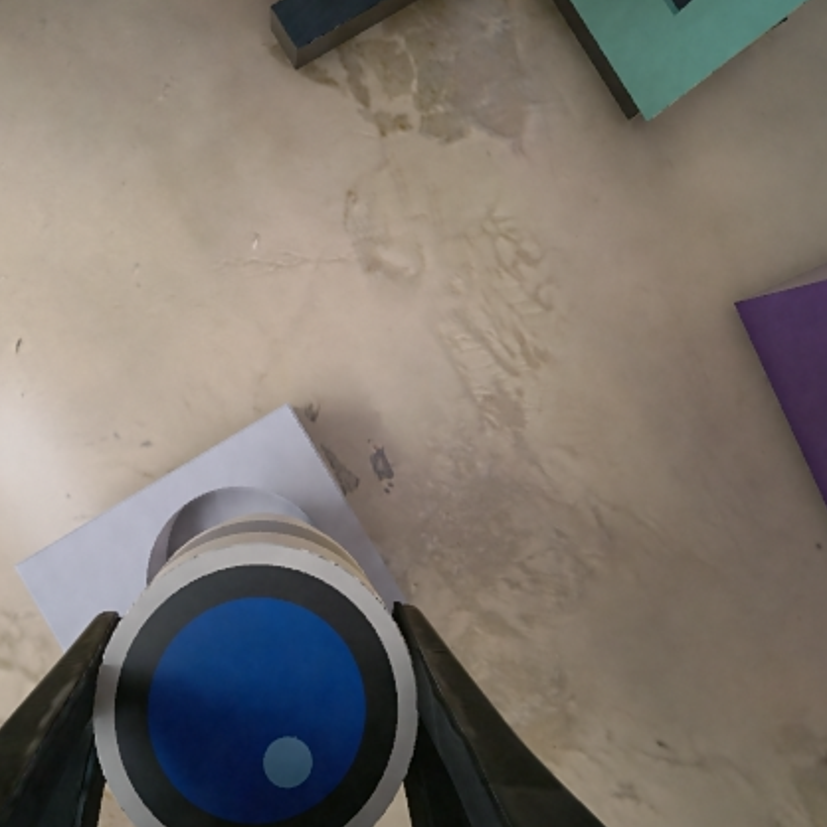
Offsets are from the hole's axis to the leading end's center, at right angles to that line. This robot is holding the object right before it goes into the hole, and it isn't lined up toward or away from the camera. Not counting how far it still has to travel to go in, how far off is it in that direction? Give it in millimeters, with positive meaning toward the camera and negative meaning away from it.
+3.8 mm
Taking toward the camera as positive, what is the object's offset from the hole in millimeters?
3.8 mm
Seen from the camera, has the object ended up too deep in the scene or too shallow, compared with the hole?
Too shallow
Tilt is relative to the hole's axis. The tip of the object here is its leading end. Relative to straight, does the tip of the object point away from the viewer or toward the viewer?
away
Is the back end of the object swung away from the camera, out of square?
No
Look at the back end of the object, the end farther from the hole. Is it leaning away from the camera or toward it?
Toward it
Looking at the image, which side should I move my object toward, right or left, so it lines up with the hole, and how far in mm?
Left, 8.2 mm
